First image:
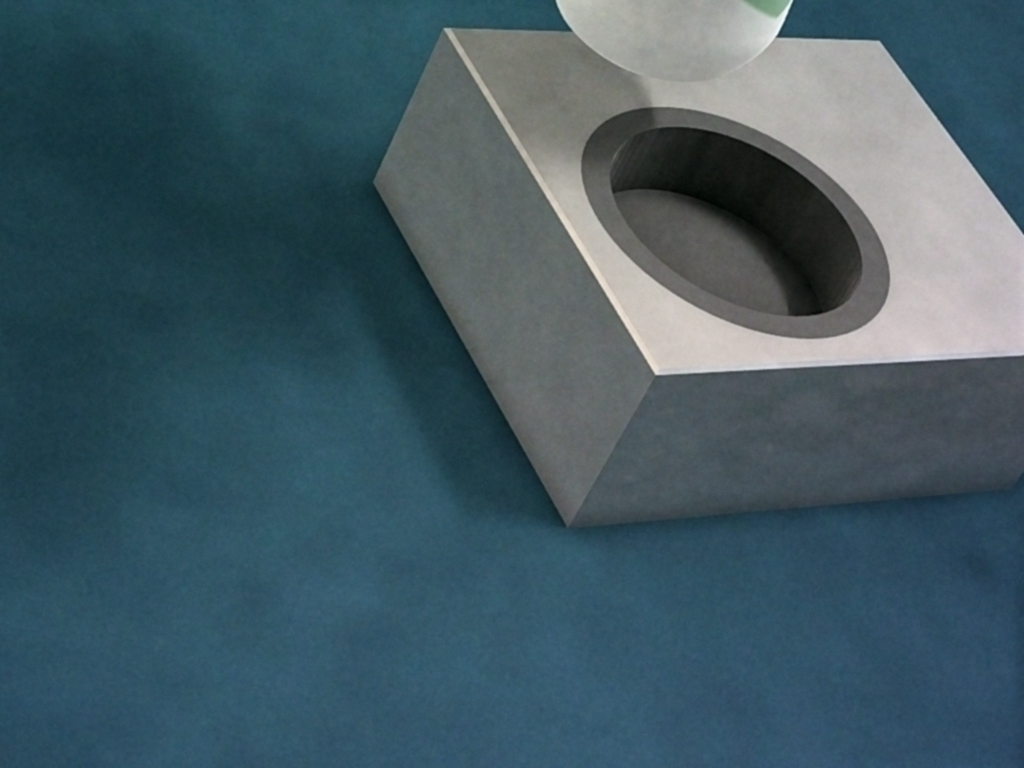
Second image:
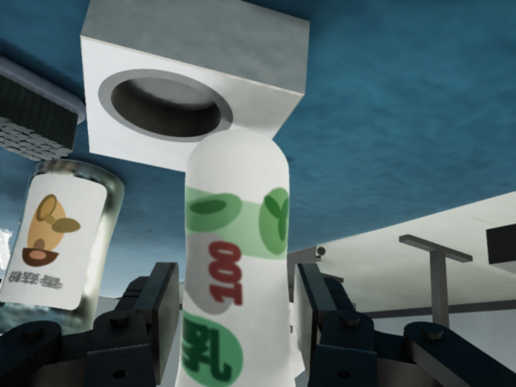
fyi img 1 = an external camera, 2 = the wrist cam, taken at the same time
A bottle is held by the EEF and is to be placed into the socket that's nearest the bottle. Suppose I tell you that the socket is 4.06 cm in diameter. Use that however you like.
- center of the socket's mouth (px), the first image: (737, 218)
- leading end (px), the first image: (640, 45)
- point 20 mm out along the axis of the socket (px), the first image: (796, 116)
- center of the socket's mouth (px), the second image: (166, 110)
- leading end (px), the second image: (237, 141)
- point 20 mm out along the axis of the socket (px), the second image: (157, 158)
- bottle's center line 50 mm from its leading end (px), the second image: (236, 279)
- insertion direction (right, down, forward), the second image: [0.10, -0.92, 0.37]
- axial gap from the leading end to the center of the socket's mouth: 10.4 mm
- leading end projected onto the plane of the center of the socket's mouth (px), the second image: (240, 116)
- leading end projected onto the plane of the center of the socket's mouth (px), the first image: (612, 99)
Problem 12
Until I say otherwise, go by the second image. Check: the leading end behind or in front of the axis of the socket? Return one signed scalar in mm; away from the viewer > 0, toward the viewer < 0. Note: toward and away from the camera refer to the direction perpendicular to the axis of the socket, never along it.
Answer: -5.7
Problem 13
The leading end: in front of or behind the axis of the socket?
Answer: in front
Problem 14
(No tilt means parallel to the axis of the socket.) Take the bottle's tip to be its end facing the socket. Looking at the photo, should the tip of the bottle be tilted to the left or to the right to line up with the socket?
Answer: To the right.
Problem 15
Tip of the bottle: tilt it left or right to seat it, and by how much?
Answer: Right by 6°
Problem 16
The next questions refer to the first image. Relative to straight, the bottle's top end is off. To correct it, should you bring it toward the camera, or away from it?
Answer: toward
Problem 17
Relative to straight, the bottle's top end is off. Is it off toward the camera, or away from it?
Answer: away
